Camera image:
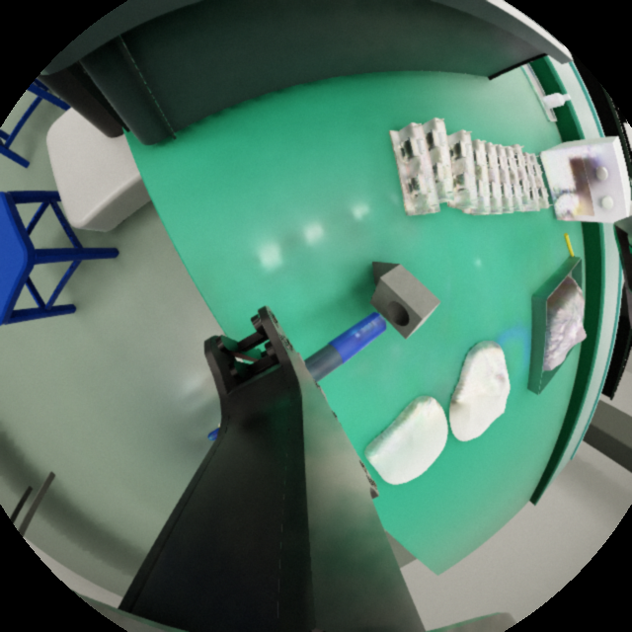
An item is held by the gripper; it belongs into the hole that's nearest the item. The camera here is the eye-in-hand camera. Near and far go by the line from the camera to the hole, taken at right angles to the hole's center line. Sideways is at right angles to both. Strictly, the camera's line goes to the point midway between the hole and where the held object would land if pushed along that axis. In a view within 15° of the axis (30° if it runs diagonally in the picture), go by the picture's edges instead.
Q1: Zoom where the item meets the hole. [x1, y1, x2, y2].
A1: [280, 260, 430, 410]
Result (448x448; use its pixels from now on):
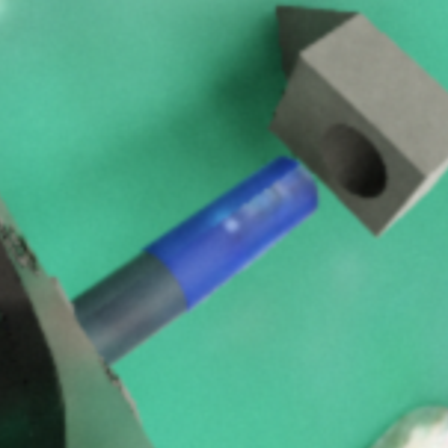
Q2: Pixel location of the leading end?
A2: [297, 182]
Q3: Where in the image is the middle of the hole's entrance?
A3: [352, 161]
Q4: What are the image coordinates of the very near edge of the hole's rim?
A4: [373, 144]
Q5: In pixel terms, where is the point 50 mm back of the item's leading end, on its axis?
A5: [136, 300]
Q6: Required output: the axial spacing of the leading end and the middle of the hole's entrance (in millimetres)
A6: 9.4 mm
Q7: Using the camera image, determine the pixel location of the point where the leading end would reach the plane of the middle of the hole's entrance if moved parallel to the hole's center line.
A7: [322, 163]
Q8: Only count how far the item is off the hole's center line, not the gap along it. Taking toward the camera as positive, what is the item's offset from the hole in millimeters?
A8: -10.5 mm
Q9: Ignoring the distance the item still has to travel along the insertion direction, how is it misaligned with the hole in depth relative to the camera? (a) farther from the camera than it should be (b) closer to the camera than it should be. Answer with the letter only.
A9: a
